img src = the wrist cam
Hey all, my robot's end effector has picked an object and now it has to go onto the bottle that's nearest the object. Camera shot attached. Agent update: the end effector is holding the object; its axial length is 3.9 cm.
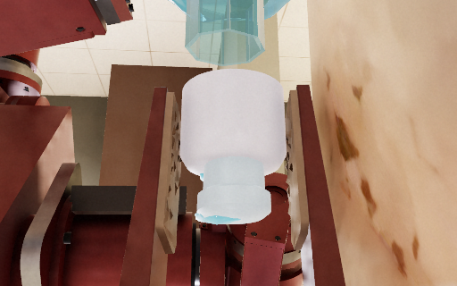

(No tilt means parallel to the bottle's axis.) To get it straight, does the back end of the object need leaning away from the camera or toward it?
Away from the camera
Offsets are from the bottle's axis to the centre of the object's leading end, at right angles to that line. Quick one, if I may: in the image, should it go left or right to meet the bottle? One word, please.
left
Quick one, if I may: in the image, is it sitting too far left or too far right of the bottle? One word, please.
right
